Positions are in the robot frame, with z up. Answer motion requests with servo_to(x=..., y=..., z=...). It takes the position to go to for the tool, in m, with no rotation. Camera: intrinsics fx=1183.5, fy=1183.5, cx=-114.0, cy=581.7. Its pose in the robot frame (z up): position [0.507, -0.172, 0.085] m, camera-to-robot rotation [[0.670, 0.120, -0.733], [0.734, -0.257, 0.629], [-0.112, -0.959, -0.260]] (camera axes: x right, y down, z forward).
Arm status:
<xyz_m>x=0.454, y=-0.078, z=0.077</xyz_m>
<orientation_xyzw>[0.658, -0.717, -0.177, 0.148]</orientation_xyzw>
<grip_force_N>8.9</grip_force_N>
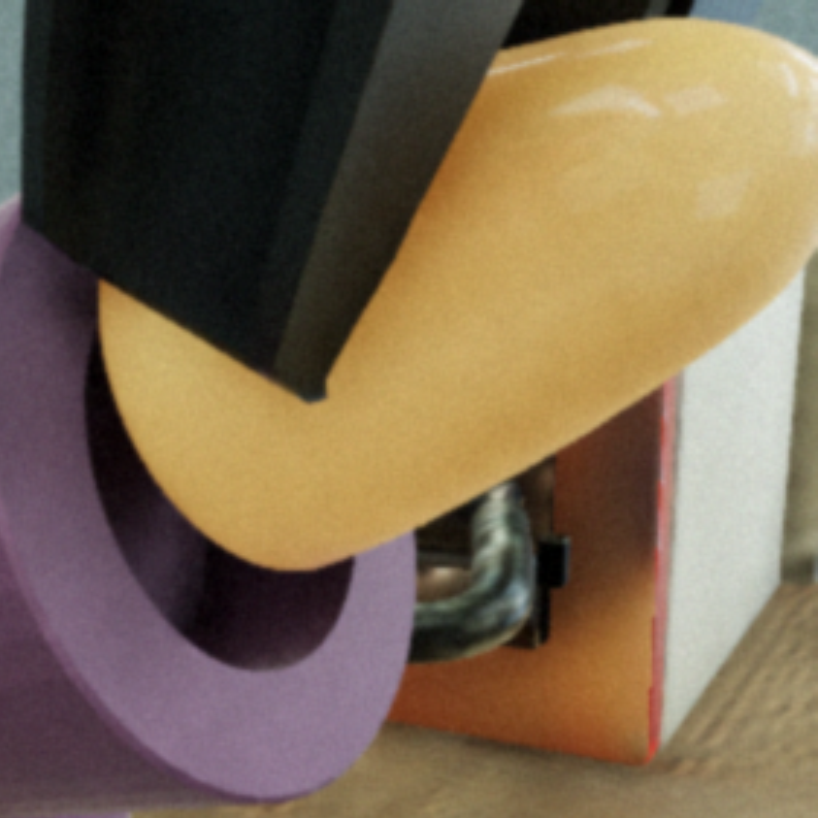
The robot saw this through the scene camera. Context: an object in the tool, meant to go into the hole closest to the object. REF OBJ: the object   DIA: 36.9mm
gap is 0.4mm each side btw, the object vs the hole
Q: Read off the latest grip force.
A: 8.9 N
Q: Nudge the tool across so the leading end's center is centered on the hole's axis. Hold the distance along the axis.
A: servo_to(x=0.456, y=-0.081, z=0.070)
